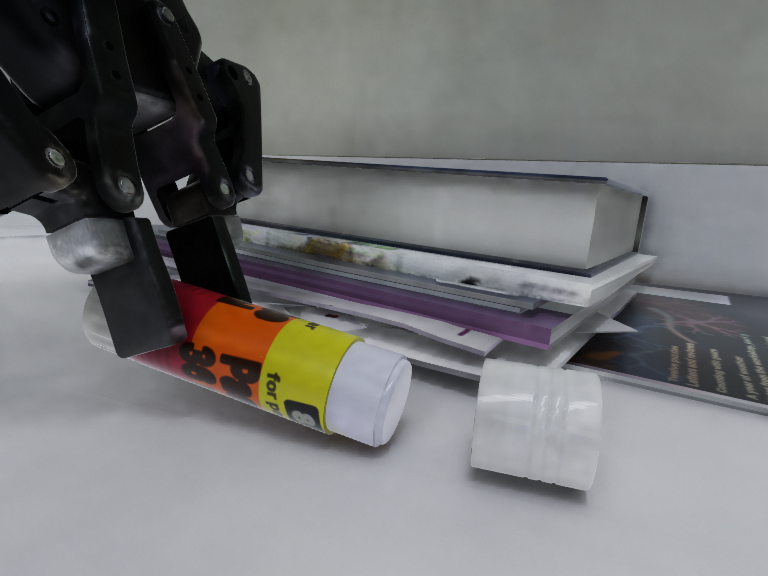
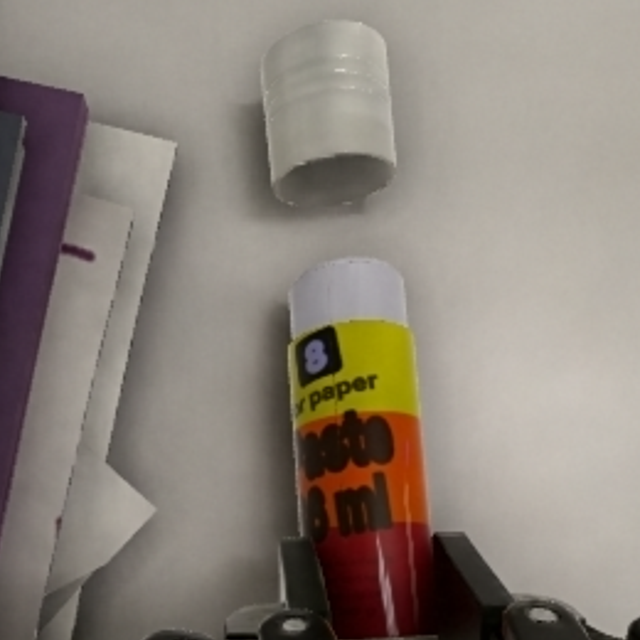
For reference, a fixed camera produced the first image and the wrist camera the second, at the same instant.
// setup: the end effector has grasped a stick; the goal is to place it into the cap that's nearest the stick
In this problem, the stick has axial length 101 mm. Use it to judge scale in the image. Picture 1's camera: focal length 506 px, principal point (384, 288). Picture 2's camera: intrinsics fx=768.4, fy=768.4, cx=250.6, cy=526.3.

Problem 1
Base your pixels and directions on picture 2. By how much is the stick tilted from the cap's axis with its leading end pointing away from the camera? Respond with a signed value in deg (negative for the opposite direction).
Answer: 8
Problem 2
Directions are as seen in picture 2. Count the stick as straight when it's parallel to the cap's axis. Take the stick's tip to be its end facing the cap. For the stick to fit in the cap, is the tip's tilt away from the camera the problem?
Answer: Yes
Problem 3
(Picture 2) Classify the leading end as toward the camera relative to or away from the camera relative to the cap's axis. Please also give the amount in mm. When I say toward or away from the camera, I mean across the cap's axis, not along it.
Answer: 1.6 mm away
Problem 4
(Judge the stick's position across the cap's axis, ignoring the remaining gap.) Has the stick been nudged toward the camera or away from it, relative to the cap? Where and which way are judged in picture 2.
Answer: Away from it
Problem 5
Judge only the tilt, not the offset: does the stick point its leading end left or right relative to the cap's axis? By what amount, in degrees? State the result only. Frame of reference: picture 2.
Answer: 1° right
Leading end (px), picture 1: (397, 403)
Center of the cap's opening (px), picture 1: (479, 411)
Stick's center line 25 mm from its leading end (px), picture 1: (319, 376)
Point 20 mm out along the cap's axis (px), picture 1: (407, 398)
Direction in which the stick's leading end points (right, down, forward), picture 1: [0.92, 0.26, -0.28]
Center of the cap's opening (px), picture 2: (334, 182)
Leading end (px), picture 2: (344, 280)
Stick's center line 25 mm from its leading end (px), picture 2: (353, 382)
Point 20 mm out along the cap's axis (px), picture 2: (342, 267)
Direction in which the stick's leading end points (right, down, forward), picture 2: [-0.06, -0.99, 0.13]
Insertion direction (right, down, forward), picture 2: [-0.10, -1.00, -0.01]
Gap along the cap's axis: 22.6 mm
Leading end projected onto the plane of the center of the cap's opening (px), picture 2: (335, 184)
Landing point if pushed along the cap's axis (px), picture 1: (478, 417)
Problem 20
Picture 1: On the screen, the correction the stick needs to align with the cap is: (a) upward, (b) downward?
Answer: (a) upward
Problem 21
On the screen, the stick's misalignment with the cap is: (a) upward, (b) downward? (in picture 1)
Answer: (b) downward
